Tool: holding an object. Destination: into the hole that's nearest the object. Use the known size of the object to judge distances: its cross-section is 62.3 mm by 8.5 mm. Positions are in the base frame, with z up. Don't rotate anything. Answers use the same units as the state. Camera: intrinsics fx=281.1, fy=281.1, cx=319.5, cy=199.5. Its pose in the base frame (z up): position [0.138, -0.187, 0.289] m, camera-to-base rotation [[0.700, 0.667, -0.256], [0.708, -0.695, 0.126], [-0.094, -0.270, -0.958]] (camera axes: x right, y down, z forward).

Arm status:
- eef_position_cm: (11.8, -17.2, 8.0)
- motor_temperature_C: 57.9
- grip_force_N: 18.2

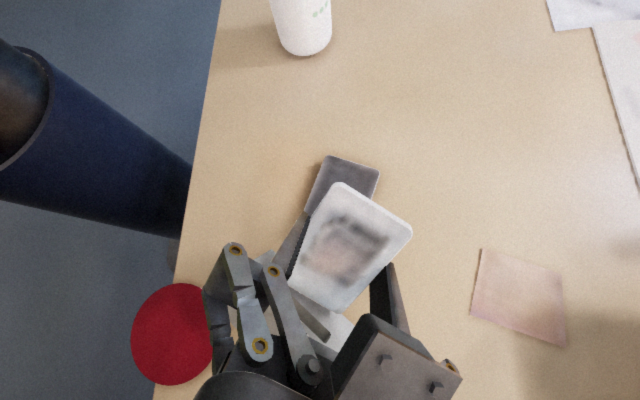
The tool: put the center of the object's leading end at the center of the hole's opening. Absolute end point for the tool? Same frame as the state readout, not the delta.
(12.0, -18.5, 8.3)
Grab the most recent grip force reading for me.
18.2 N
